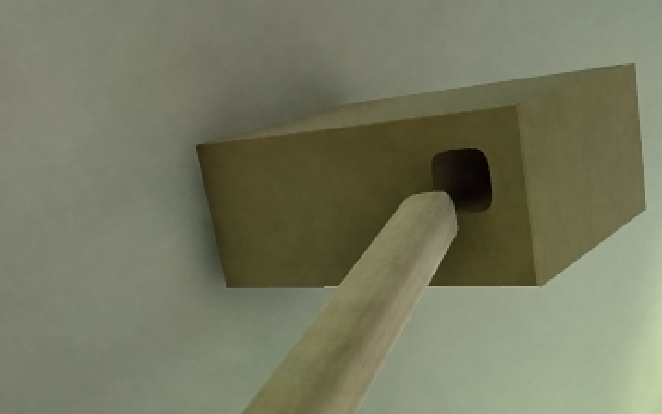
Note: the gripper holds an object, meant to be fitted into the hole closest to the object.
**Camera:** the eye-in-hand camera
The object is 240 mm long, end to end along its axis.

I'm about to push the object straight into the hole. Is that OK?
No. Swing the object's rear end 10° toward the top of the picture and 14° away from the viewer, pivoting on its leading end. Move the object 3 mm toward the top of the picture and 5 mm toward the viewer. Then guide it straight in.
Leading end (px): [431, 216]
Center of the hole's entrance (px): [461, 181]
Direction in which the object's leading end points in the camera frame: [0.29, -0.43, 0.86]
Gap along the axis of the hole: 4 mm
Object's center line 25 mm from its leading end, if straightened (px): [336, 262]
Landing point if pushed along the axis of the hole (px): [442, 210]
